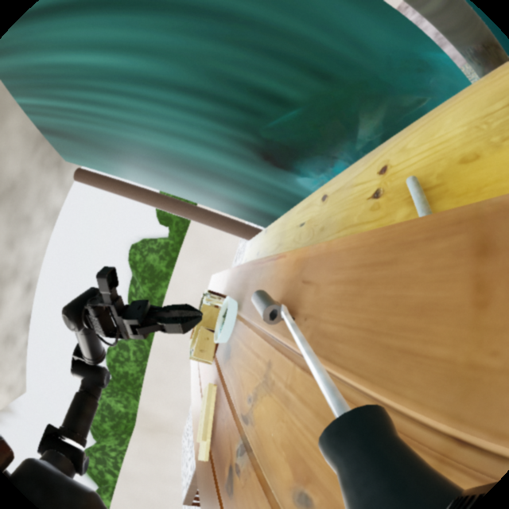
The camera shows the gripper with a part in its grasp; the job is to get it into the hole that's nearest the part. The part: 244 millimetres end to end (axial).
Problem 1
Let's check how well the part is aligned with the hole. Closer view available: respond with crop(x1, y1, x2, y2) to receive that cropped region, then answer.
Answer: crop(230, 260, 330, 360)
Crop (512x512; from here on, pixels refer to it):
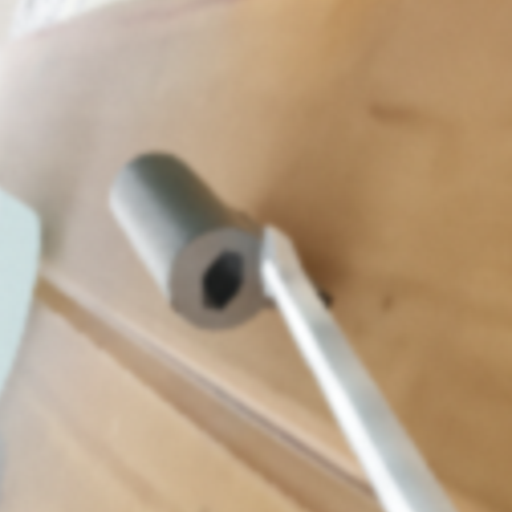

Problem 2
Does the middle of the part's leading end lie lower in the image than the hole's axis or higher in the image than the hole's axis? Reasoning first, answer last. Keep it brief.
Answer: Leading end at [265, 245], hole at [222, 280]
Gap along the axis ≈ 0.3 mm
Pushed straight in, it lands at [264, 244]
Its miss has a component of 32.4 px toward the top of the picture
Scale that way ≈ 5.31 px/mm
Offset = 32.4 / 5.31 = 6.1 mm
Answer: higher

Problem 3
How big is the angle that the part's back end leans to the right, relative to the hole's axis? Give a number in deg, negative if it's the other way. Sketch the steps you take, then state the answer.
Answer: Leading end at [265, 245]
50 mm back along its center line: [322, 344]
If it were straight, that would be at [375, 356]
The difference has a component of 52.0 px to the left
At about 6.84 px/mm, that's 52.0 / 6.84 = 7.6 mm
Its back end leans asin(7.6 / 50) = 9° that way, so its leading end points to the right
Answer: -9

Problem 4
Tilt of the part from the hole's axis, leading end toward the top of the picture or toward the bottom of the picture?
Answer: down

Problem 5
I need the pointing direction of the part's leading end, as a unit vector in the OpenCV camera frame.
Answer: [-0.04, -0.04, 1.00]
